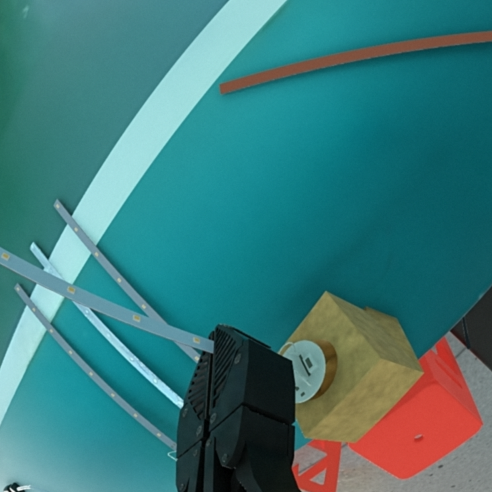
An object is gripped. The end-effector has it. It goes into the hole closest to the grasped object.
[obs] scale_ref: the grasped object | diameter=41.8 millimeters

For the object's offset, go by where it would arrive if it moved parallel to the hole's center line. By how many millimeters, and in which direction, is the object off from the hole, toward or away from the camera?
2.3 mm toward the camera
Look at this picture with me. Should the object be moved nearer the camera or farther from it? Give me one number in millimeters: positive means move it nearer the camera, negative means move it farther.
-2.3 mm
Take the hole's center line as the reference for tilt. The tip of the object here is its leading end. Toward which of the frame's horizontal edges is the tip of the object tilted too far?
Toward the top edge
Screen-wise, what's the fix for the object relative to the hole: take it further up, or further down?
Take it further up on the screen.
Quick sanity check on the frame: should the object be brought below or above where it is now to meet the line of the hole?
Above
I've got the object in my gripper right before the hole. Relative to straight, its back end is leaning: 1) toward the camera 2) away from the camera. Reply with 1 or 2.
1
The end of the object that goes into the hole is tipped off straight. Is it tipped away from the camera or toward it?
away
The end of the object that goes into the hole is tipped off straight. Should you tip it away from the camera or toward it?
toward
